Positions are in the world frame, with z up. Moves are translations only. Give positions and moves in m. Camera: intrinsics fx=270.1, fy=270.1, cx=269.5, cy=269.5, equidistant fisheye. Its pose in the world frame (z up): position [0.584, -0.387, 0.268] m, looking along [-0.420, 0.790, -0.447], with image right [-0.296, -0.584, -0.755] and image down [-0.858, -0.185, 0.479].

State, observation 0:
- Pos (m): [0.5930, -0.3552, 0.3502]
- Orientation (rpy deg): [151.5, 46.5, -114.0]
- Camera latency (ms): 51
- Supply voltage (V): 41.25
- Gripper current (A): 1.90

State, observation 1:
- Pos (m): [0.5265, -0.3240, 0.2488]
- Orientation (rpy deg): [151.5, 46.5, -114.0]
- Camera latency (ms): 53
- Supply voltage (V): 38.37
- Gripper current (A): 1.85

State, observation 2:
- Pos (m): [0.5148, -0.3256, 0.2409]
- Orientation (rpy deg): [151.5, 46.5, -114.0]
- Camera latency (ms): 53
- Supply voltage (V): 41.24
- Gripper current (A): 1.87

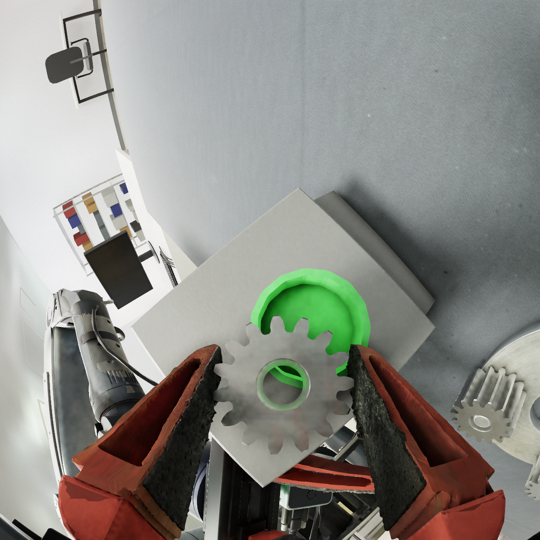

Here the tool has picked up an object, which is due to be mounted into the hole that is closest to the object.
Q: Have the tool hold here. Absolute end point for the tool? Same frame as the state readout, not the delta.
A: [0.5148, -0.3256, 0.2409]
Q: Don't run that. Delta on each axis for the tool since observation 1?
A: [-0.0117, -0.0016, -0.0079]
